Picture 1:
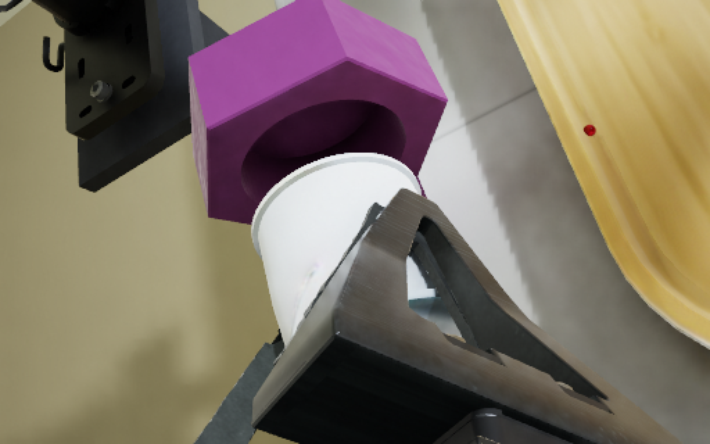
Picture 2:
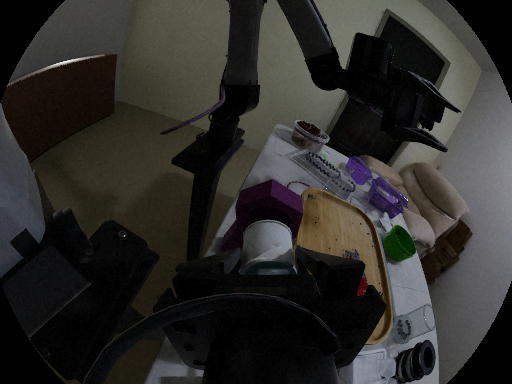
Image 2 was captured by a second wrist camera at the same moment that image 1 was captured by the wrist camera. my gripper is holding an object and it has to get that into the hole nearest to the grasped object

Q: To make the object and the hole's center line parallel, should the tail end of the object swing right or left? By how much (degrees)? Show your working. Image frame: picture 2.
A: Leading end at x=267, y=237
30 mm back along its center line: x=267, y=261
If it were straight, that would be at x=264, y=263
The difference has a component of 3.1 px right
At about 1.12 px/mm, that's 3.1 / 1.12 = 2.8 mm
Its tail end leans asin(2.8 / 30) = 5° that way, so its leading end points left
Answer: Left, 5 deg

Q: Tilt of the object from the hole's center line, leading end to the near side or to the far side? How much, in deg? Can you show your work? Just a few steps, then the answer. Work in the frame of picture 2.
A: If it were straight, the object would be seen about 53° from end-on
It's seen about 47° from end-on
Its tail end leans 53 - 47 = 6° to the near side, so its leading end points to the far side
Answer: Far side, 6 deg

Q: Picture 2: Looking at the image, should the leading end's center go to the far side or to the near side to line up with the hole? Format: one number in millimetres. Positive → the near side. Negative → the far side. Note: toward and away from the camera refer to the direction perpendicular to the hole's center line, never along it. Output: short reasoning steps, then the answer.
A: Picture 2: leading end at x=267, y=237, hole at x=267, y=223
Picture 1: leading end at x=337, y=217, hole at x=325, y=161
Let g be the gap along the axis, d the offset away from picture 2's camera, and s the offset to the right in picture 2
s ≈ 1.4 mm
In picture 2 it looks 13.7 mm out along the axis: 0.75 g + 0.66 d = 13.7
In picture 1 it looks -2.3 mm across the axis (right is positive): 0.63 d + 0.78 s = -2.3
Solving: g = 23.0 mm, d = -5.4 mm
Answer: -5.4

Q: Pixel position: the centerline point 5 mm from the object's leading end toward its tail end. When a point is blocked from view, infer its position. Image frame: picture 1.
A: x=342, y=230

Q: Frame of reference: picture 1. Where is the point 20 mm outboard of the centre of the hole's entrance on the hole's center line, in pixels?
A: x=345, y=214

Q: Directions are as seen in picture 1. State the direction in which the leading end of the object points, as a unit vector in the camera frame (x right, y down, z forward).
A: [-0.29, -0.73, 0.61]

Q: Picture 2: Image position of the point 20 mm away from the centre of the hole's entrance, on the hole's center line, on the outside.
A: x=266, y=238

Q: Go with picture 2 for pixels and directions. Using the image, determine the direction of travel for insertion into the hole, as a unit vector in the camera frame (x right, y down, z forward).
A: [0.14, -0.62, 0.77]

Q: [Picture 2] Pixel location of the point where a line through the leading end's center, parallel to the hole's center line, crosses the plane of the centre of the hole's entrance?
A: x=269, y=220

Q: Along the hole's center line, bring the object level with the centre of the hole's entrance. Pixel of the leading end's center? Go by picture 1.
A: x=315, y=155

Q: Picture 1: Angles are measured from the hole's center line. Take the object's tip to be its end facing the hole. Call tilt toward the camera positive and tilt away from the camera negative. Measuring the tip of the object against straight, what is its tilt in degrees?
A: -8°

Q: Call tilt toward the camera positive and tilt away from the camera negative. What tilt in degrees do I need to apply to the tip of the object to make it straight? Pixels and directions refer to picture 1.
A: +8°
